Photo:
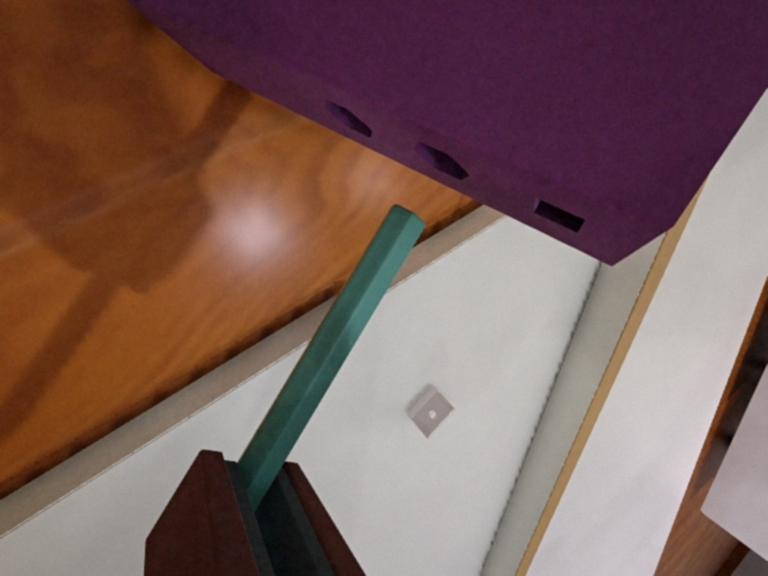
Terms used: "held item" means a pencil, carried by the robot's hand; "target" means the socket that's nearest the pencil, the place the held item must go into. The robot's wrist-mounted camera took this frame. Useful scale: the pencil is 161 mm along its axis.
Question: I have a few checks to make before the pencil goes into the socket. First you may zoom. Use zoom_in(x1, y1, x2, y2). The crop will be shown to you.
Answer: zoom_in(250, 80, 510, 340)
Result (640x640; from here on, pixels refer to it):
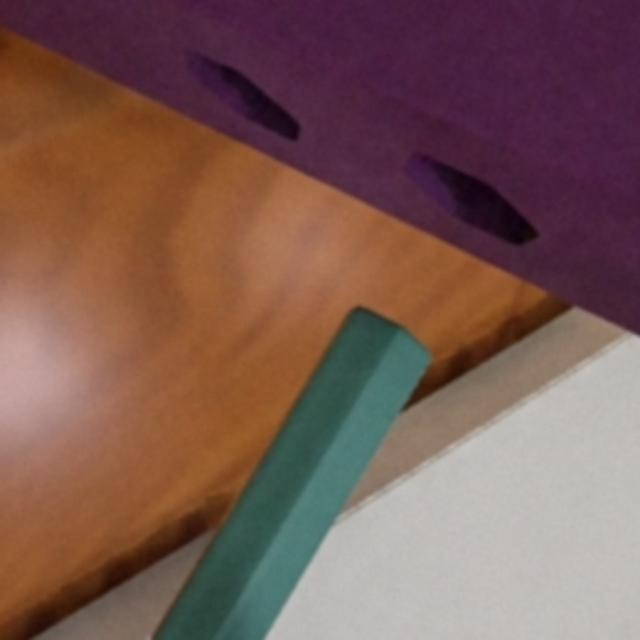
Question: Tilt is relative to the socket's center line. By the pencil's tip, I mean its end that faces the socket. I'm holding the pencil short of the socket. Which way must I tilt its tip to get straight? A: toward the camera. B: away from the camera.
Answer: A
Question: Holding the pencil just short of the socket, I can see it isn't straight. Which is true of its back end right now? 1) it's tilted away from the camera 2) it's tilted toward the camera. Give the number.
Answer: 2
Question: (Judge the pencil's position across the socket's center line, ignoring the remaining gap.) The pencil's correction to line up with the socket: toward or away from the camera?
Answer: Toward
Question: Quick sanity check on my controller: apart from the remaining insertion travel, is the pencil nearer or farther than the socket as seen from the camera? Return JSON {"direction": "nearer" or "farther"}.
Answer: {"direction": "farther"}
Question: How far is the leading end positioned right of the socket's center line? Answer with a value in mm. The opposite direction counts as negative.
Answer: 0
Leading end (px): (390, 331)
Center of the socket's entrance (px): (469, 201)
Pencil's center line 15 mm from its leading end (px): (299, 483)
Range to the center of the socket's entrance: 7.7 cm
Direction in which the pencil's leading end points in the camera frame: [0.51, -0.86, 0.03]
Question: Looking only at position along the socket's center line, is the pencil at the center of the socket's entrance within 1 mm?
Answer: No
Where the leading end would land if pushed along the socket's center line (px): (463, 209)
